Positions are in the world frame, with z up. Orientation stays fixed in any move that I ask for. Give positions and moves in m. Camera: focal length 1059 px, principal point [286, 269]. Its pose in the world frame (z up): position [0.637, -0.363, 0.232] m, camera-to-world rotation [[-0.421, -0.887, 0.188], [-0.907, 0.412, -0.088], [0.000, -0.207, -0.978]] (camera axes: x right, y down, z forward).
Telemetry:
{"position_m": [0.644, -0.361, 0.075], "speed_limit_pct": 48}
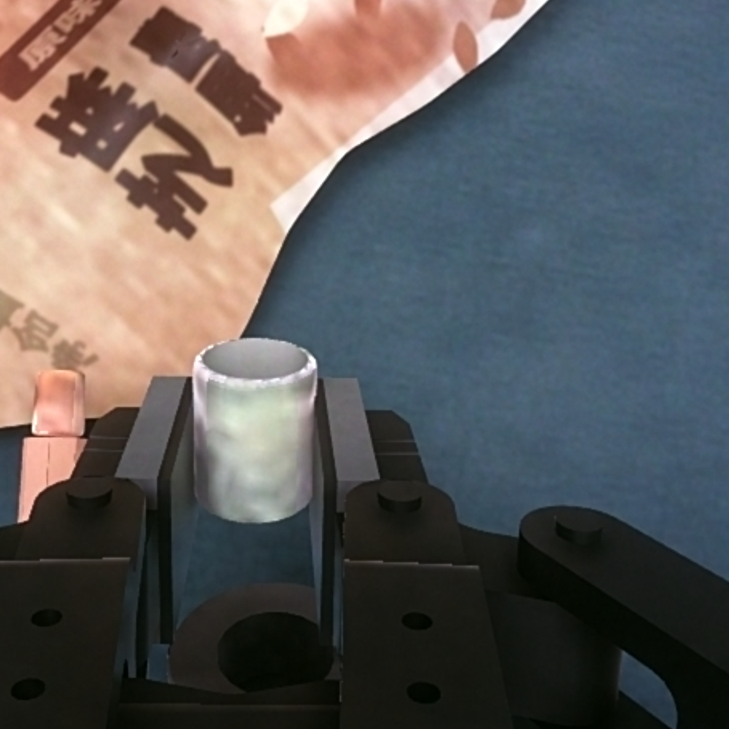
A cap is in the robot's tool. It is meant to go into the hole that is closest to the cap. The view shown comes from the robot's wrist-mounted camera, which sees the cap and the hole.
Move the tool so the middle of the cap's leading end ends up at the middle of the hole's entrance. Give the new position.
[0.621, -0.354, 0.061]

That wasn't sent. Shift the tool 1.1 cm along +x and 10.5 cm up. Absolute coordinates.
[0.655, -0.361, 0.180]
